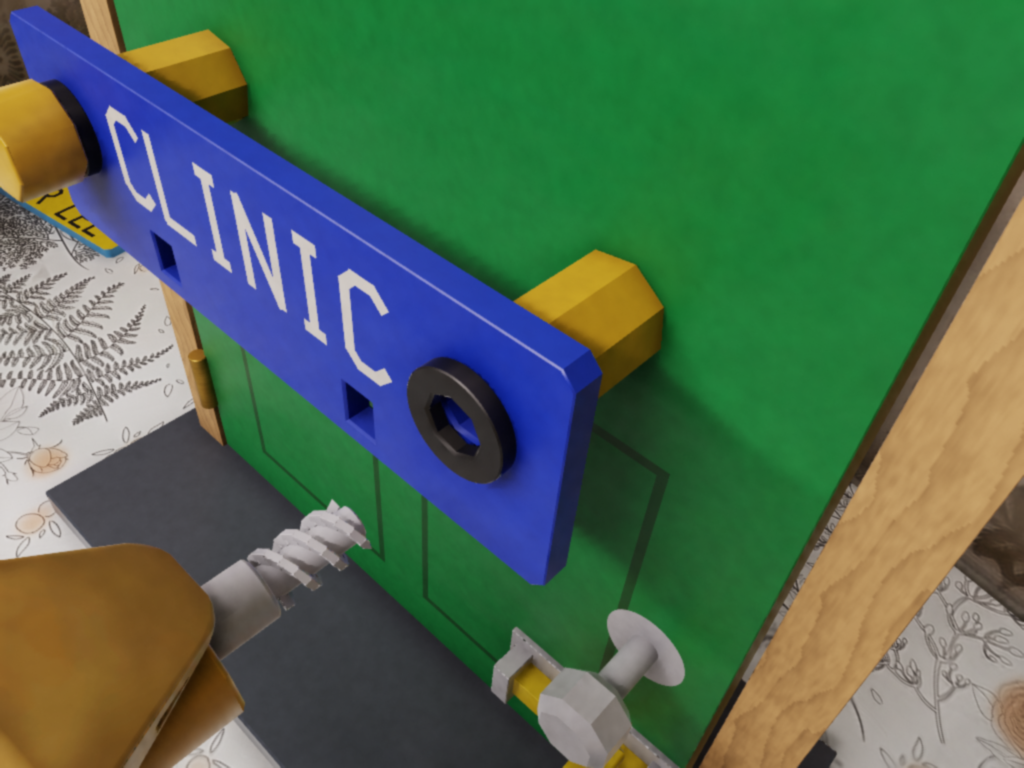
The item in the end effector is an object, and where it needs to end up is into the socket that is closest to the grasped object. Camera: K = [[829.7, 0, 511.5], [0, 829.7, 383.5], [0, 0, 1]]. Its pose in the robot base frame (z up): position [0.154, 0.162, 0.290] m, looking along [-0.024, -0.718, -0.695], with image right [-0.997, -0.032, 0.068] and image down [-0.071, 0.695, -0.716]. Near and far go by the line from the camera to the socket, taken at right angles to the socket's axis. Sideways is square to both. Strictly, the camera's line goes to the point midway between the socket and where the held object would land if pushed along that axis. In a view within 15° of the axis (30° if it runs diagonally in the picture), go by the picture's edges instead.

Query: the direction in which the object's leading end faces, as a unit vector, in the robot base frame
[-0.70, -0.71, 0.07]
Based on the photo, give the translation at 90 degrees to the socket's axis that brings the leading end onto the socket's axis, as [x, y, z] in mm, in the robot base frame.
[2.2, -1.9, 1.6]
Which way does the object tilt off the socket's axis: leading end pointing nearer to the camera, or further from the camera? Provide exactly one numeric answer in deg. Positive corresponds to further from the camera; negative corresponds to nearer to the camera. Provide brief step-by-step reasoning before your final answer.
Leading end at (355, 520)
20 mm back along its center line: (245, 598)
If it were straight, that would be at (248, 599)
The difference has a component of 2.7 px further from the camera
At about 1.49 px/mm, that's 2.7 / 1.49 = 1.8 mm
Its tail end leans asin(1.8 / 20) = 5° that way, so its leading end points nearer to the camera
Answer: -5
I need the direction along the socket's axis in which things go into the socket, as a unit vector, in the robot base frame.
[-0.65, -0.76, 0.00]
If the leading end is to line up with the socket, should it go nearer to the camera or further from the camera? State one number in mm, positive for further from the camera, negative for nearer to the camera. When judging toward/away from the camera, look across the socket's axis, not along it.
0.2
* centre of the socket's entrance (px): (452, 427)
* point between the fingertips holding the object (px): (191, 597)
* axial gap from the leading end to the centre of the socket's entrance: 24.2 mm
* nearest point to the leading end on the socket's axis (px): (343, 504)
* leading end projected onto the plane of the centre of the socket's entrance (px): (463, 442)
